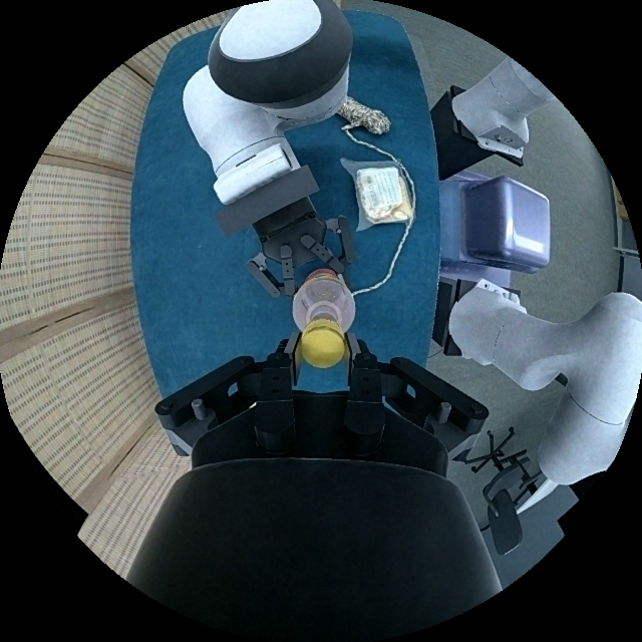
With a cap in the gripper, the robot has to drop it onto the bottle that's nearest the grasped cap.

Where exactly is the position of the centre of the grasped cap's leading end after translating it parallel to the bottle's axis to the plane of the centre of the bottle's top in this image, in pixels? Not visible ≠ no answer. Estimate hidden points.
(323, 328)

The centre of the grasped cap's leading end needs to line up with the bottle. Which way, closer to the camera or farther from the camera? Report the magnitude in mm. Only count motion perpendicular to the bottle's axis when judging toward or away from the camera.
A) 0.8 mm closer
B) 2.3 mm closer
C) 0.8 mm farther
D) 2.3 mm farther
B

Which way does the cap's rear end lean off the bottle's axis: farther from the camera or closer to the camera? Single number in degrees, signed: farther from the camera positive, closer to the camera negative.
0

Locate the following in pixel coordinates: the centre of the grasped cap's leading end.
(323, 337)

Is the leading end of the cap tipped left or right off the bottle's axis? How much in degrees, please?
0 deg

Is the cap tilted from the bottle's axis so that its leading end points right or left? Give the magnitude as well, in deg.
0 deg

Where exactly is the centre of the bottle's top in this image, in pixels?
(324, 325)

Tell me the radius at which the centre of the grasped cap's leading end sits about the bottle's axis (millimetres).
2.3
